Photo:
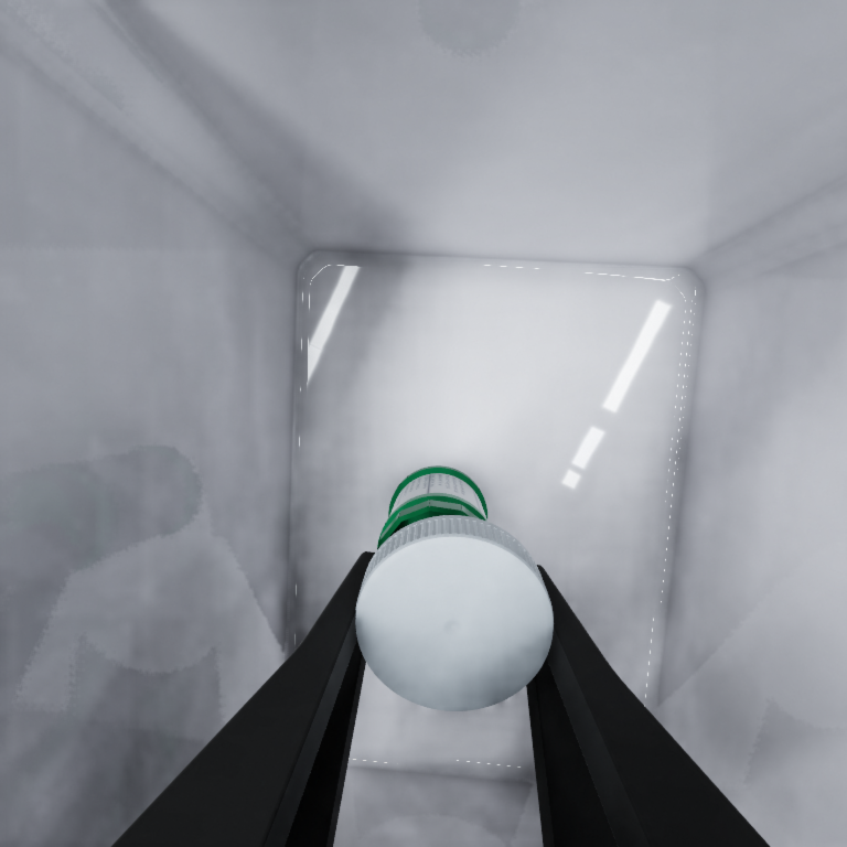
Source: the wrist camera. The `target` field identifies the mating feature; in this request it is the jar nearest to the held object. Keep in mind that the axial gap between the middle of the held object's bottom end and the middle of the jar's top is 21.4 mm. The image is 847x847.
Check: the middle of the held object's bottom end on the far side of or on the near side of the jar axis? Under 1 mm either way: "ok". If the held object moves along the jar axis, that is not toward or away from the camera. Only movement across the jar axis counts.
Near side
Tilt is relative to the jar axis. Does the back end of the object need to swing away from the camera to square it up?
No
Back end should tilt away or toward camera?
toward
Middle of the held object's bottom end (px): (452, 600)
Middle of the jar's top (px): (436, 567)
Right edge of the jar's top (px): (500, 567)
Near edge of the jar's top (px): (435, 505)
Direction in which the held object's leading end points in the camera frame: [0.05, -0.19, 0.98]
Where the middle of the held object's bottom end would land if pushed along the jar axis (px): (449, 560)
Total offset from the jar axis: 4.2 mm
